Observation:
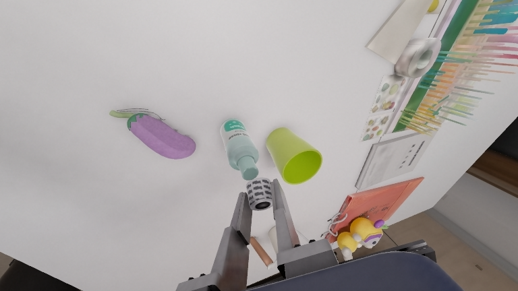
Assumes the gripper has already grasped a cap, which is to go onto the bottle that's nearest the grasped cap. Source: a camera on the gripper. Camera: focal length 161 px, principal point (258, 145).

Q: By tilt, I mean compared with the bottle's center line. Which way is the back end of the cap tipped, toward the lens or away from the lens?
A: Away from the lens
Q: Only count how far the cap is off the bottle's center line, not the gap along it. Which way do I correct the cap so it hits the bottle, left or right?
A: left
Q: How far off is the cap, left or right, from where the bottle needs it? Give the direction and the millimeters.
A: 4 mm right
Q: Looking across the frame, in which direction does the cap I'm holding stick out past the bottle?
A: To the right.
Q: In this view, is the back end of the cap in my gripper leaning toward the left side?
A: Yes
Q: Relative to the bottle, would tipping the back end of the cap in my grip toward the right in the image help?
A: Yes
